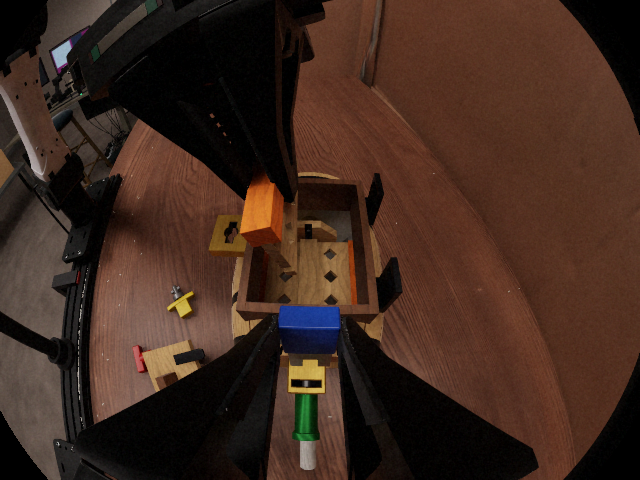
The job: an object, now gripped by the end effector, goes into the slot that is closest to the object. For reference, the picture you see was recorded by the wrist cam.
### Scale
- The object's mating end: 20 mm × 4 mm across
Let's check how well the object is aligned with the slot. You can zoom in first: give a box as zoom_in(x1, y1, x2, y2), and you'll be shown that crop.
zoom_in(270, 300, 380, 410)
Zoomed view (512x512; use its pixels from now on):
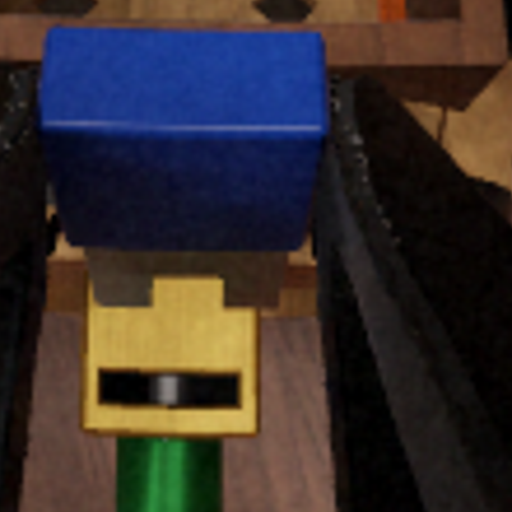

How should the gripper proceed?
Swing the object's top 15° toward the bottom of the picture, pivoting on its bottom. Shift the object 1.9 mm to the left and 9.7 mm toward the bottom of the picture. Then push it straight in.

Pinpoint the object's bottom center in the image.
(187, 301)

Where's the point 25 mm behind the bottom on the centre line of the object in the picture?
(185, 214)

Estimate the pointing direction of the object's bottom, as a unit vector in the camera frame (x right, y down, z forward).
[-0.03, 0.74, 0.67]

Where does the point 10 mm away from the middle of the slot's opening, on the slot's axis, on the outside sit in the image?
(170, 388)

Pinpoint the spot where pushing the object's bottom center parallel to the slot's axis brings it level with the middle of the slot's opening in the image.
(183, 329)

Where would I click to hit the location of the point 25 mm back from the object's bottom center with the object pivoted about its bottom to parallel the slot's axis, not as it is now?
(190, 279)

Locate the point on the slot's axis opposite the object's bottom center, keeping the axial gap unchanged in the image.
(169, 384)
